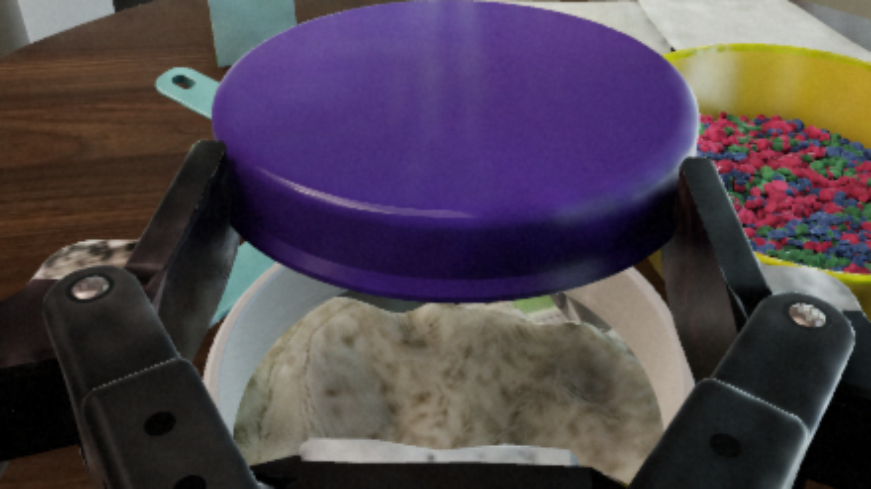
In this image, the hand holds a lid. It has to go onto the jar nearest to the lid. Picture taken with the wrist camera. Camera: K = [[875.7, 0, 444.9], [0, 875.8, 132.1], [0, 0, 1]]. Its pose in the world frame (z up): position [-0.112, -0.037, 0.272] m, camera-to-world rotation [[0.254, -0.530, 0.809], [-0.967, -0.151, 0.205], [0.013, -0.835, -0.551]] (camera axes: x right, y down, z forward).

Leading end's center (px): (454, 148)
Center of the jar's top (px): (450, 347)
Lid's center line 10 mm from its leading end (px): (455, 103)
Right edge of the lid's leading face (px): (693, 152)
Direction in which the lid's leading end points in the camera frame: [-0.01, 0.87, 0.49]
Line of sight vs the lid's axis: 60°
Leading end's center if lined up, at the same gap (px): (452, 254)
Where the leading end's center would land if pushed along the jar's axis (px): (452, 235)

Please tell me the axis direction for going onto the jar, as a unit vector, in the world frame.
[0.00, 0.00, -1.00]

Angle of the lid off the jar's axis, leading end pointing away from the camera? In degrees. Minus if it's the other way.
-4

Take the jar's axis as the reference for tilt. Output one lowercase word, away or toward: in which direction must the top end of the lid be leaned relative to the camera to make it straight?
toward

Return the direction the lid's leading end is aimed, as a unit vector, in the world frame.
[-0.07, -0.02, -1.00]

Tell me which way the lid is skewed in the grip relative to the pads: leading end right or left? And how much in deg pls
1° right

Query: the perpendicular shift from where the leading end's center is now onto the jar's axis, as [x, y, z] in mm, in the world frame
[-30.8, -7.5, 0.0]

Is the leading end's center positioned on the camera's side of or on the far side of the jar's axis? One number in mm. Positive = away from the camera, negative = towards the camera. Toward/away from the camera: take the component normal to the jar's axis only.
+31.7

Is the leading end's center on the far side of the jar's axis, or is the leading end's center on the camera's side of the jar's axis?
Far side
